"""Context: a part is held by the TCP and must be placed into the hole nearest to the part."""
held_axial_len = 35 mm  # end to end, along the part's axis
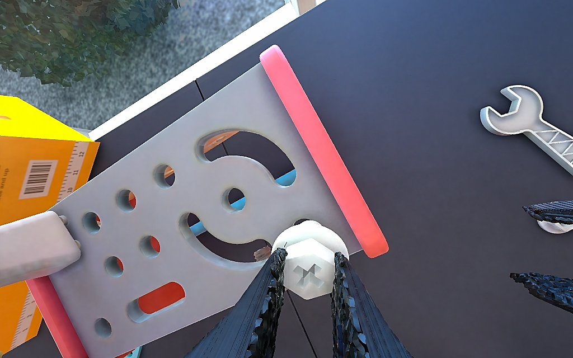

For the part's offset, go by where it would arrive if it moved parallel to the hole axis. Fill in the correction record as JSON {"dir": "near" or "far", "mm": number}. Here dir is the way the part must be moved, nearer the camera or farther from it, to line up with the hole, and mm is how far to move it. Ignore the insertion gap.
{"dir": "far", "mm": 4}
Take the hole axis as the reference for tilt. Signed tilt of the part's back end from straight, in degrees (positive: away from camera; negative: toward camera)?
+11°
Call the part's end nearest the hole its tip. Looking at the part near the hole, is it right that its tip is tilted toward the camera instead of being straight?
Yes
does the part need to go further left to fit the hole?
yes
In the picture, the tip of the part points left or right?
left
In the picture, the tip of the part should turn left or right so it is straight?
right
